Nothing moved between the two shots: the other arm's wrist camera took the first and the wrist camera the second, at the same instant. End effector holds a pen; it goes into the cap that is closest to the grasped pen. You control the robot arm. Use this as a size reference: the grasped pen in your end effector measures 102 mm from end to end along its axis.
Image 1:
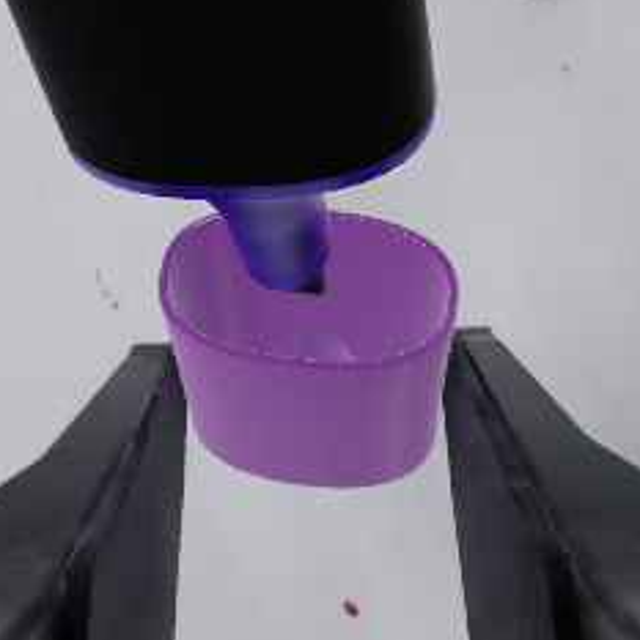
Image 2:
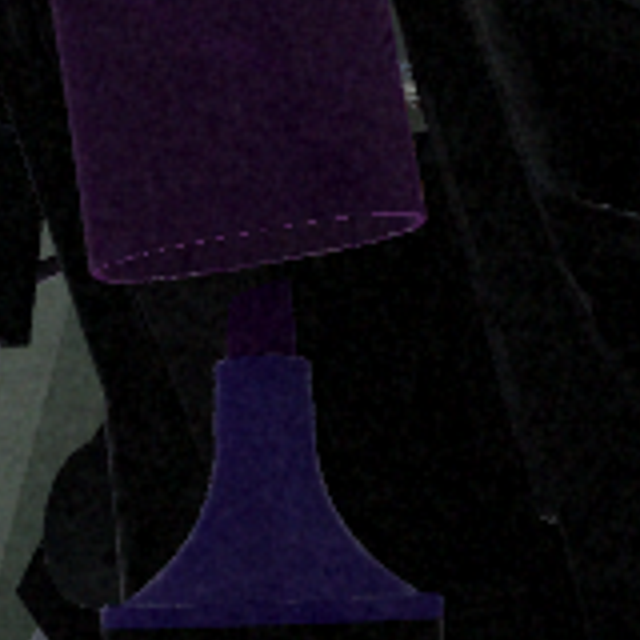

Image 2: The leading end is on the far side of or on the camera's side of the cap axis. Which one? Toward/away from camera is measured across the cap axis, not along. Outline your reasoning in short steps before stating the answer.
Image 2: leading end at (260, 279), cap at (258, 248)
Image 1: leading end at (299, 290), cap at (307, 284)
Let g be the gap along the axis, d the offset away from image 2's camera, and s the offset to the right in image 2
s ≈ -0.2 mm
In image 2 it looks 2.4 mm out along the axis: 0.99 g + 0.16 d = 2.4
In image 1 it looks -0.5 mm out along the axis: 0.49 g - 0.84 d - 0.23 s = -0.5
Solving: g = 2.1 mm, d = 1.9 mm
Final answer: far side

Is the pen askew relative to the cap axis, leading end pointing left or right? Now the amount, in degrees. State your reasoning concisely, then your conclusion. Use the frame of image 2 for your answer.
Leading end at (260, 279)
20 mm back along its center line: (269, 527)
If it were straight, that would be at (299, 524)
The difference has a component of 29.6 px left
At about 12.37 px/mm, that's 29.6 / 12.37 = 2.4 mm
Its back end leans asin(2.4 / 20) = 7° that way, so its leading end points right
Final answer: right, 7°
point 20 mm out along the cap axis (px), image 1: (301, 158)
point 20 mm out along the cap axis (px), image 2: (298, 497)
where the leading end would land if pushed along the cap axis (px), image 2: (256, 253)
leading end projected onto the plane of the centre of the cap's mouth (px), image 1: (300, 302)
